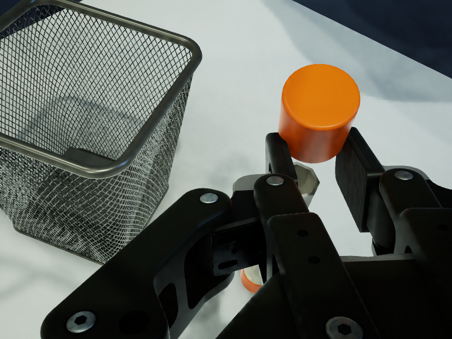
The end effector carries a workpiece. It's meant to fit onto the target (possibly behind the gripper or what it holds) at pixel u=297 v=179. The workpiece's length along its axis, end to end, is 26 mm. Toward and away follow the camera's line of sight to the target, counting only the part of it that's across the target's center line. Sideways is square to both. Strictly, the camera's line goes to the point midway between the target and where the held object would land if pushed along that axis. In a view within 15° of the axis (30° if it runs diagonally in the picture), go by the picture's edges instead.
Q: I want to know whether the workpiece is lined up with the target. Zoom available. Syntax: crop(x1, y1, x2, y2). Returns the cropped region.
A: crop(222, 50, 452, 280)
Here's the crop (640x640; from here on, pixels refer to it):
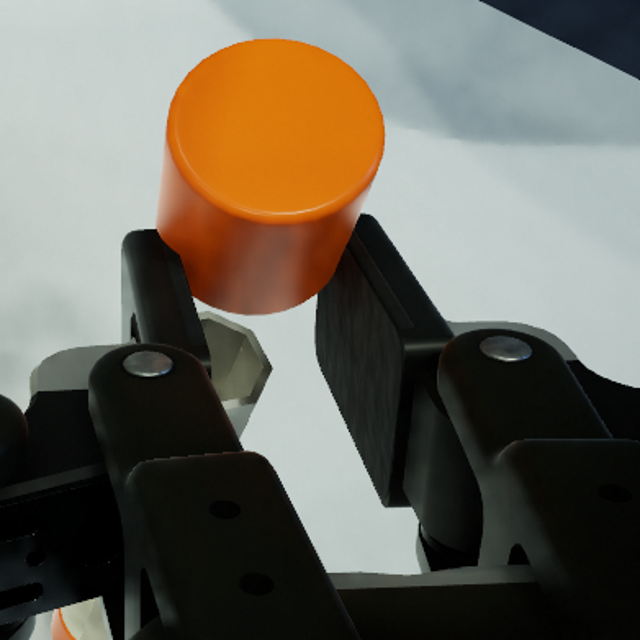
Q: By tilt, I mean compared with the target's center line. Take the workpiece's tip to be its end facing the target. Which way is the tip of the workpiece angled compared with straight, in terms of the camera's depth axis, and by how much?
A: Away from the camera, 18°
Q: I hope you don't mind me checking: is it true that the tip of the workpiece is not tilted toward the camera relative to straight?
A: Yes
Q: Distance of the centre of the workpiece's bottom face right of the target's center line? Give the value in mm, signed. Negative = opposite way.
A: -1.4
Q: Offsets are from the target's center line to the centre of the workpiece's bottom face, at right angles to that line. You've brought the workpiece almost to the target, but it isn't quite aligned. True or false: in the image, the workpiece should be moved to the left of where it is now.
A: False
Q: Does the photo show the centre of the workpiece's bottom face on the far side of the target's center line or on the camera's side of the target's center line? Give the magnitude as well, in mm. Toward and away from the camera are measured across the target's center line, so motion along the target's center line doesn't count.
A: camera's side, 3.4 mm
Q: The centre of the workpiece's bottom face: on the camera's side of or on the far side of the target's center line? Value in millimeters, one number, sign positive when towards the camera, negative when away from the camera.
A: +3.4
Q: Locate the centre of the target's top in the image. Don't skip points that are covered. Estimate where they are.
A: (210, 359)
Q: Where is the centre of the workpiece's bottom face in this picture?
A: (248, 233)
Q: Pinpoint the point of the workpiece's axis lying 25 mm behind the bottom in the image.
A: (274, 131)
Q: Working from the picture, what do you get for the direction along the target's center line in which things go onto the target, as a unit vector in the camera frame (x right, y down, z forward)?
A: [-0.11, 0.62, 0.78]
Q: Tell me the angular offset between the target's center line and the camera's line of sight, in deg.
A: 40°
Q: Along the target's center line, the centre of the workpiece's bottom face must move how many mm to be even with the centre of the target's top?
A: 30.7 mm
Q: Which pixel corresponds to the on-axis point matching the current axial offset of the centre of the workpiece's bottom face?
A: (264, 220)
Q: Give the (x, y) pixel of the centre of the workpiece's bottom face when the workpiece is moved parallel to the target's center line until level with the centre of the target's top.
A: (195, 372)
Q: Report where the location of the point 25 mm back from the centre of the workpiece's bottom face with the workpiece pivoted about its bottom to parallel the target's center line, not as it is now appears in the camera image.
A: (303, 87)
